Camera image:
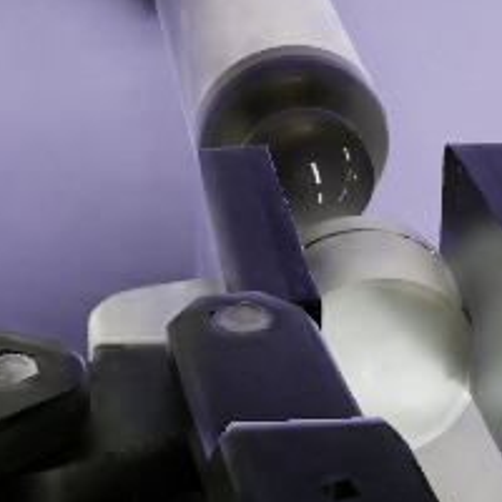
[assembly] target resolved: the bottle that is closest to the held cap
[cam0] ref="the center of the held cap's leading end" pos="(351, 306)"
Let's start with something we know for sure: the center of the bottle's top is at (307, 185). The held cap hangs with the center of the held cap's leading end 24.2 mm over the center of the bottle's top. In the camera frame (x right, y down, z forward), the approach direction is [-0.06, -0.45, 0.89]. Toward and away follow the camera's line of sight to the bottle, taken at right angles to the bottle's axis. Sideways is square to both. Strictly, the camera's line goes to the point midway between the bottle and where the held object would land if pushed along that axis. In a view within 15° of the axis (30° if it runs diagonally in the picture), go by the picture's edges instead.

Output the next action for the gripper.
Tilt the held cap's back end 4 deg away from the camera, pivoting on its leading end. Shift the held cap 1.7 mm toward the camera. Then slide it straight on.

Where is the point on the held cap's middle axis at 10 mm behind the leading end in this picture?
(369, 354)

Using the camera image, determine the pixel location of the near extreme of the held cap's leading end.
(320, 220)

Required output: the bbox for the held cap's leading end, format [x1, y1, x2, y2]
[250, 214, 452, 393]

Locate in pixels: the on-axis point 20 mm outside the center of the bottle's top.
(339, 272)

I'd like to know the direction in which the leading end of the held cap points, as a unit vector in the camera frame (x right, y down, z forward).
[-0.04, -0.40, 0.92]

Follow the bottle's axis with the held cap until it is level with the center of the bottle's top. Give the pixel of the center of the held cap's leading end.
(311, 197)

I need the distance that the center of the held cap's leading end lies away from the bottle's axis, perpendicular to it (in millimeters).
1.7
